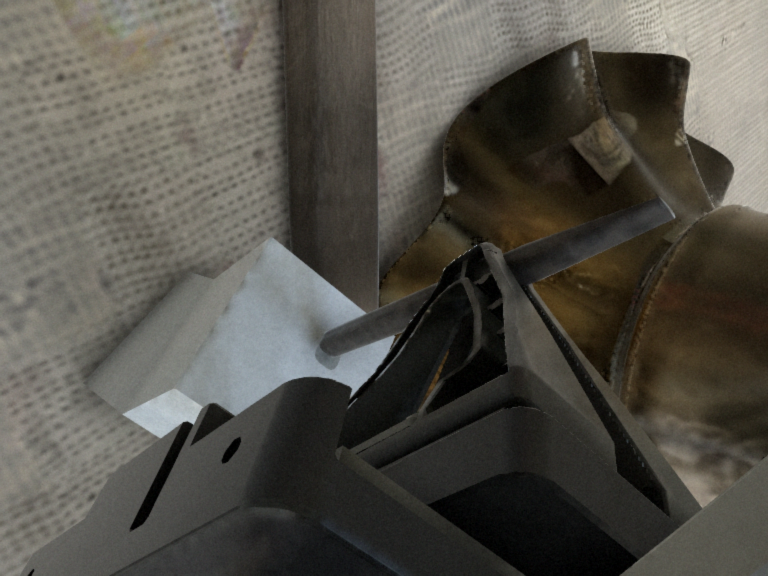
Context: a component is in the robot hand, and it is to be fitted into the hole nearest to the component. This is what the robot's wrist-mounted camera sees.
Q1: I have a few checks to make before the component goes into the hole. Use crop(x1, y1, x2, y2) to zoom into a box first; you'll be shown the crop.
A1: crop(260, 280, 390, 410)
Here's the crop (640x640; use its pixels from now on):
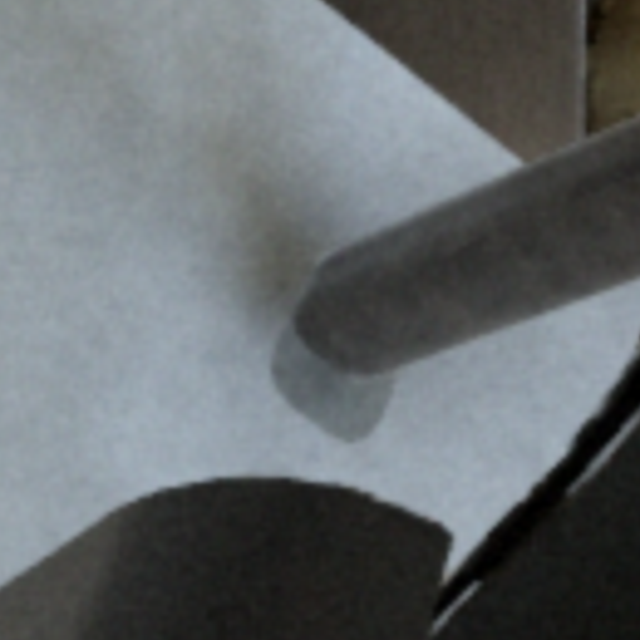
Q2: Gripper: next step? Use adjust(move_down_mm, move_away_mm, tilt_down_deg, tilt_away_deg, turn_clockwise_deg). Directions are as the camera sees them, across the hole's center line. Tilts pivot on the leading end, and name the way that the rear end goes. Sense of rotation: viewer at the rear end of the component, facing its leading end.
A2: adjust(2.6, 0.3, -1, 0, 0)
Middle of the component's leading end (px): [340, 319]
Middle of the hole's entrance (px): [337, 365]
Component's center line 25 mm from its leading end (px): [582, 220]
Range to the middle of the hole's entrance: 20.7 cm
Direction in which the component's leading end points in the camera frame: [-0.60, 0.28, 0.75]
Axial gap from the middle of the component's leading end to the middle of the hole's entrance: 3 mm
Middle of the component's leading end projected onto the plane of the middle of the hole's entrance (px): [317, 329]
